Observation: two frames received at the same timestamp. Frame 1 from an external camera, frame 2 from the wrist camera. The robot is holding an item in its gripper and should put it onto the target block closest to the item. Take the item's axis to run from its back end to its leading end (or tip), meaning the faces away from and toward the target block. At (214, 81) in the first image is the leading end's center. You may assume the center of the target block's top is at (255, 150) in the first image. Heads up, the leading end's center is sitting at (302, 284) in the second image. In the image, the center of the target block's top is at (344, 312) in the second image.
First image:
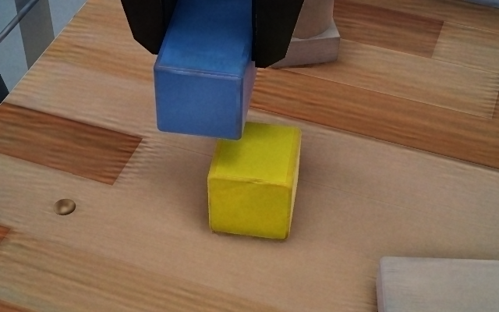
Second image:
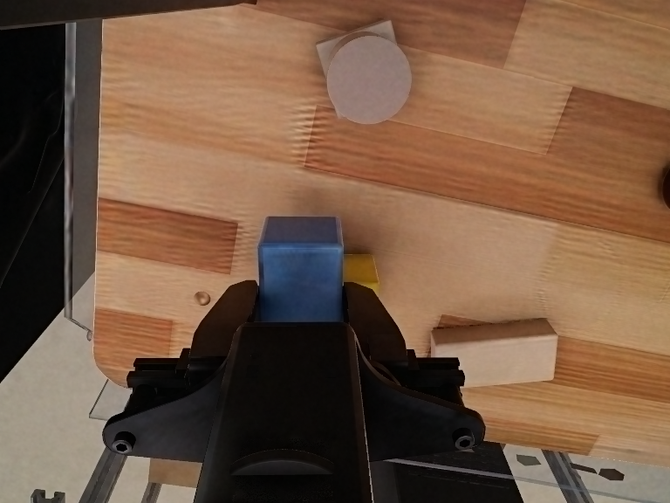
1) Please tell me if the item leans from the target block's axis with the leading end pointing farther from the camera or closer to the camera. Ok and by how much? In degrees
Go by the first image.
0 degrees
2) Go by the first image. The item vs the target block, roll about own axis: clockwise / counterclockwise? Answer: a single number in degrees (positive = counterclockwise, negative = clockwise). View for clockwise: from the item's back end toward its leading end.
0
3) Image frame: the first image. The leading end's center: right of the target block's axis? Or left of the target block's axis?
Left
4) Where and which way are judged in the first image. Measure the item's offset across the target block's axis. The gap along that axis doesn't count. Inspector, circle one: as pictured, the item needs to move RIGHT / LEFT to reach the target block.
Right
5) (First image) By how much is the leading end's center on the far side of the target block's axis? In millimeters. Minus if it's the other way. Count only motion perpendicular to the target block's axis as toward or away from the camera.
23.4
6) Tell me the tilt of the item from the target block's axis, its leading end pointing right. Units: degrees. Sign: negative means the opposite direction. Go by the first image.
-1
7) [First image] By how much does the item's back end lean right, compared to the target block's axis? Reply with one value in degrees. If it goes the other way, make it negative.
1
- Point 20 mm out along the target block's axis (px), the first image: (256, 108)
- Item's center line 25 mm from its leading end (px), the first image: (214, 24)
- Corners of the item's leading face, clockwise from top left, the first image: (191, 27), (265, 35), (241, 143), (156, 132)
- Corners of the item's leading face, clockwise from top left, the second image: (264, 214), (340, 215), (336, 345), (269, 346)
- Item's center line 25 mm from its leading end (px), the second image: (301, 317)
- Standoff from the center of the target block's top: 12.1 mm
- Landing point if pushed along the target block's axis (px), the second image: (303, 270)
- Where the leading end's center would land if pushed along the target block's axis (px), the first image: (214, 106)
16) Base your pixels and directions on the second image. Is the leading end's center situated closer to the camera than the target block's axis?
Yes
